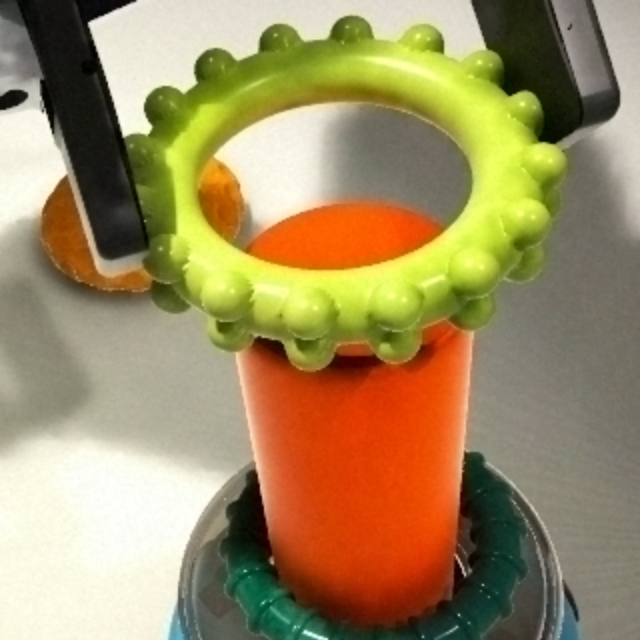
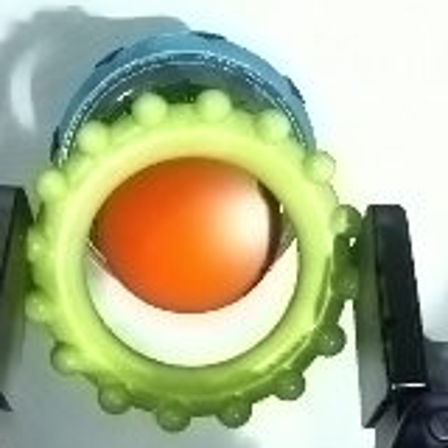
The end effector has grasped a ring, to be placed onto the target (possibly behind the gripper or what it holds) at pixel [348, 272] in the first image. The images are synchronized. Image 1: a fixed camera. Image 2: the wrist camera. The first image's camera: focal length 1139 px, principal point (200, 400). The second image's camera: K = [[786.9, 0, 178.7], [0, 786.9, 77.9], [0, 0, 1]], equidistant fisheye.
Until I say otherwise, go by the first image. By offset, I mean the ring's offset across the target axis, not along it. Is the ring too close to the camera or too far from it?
Too far
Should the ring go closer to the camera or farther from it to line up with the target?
Closer
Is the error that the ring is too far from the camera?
Yes
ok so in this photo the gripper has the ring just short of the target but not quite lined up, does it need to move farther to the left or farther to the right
farther to the right
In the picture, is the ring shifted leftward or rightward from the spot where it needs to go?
It's shifted leftward.
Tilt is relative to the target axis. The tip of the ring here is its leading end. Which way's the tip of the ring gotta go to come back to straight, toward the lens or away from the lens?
Toward
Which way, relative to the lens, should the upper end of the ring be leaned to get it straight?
Away from the lens
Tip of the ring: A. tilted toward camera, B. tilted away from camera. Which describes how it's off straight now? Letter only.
B
